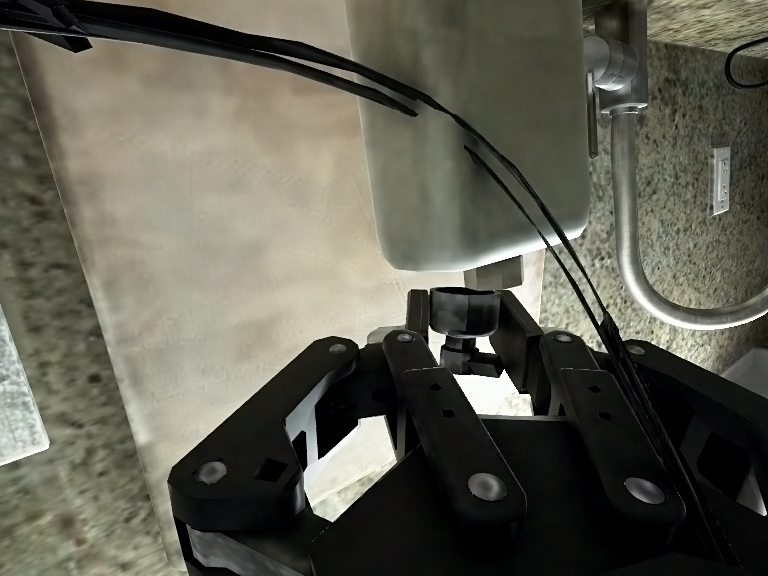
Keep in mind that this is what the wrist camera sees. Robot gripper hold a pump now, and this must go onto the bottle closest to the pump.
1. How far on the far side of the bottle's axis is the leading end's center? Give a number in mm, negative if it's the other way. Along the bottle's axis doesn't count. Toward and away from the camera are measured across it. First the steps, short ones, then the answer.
Leading end at (464, 289), bottle at (494, 283)
Gap along the axis ≈ 3.6 mm
Pushed straight on, it lands at (463, 279)
Its miss has a component of 6.3 px away from the camera
Scale that way ≈ 0.62 px/mm
Offset = 6.3 / 0.62 = 10.2 mm
Answer: +10.2

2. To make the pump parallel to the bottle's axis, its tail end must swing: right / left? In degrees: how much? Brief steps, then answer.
Leading end at (464, 289)
30 mm back along its center line: (458, 368)
If it were straight, that would be at (472, 366)
The difference has a component of 13.8 px left
At about 2.69 px/mm, that's 13.8 / 2.69 = 5.1 mm
Its tail end leans asin(5.1 / 30) = 10° that way, so its leading end points right
Answer: right, 10°

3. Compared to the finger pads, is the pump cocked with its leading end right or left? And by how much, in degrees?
right, 3°

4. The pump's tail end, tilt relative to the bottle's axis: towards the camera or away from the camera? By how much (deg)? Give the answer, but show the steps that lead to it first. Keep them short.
Leading end at (464, 289)
30 mm back along its center line: (458, 368)
If it were straight, that would be at (472, 366)
The difference has a component of 2.9 px towards the camera
At about 1.08 px/mm, that's 2.9 / 1.08 = 2.7 mm
Its tail end leans asin(2.7 / 30) = 5° that way, so its leading end points away from the camera
Answer: towards, 5°

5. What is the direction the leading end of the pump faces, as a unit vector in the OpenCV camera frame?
[0.05, -0.99, -0.15]

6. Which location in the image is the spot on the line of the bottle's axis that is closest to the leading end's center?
(495, 293)
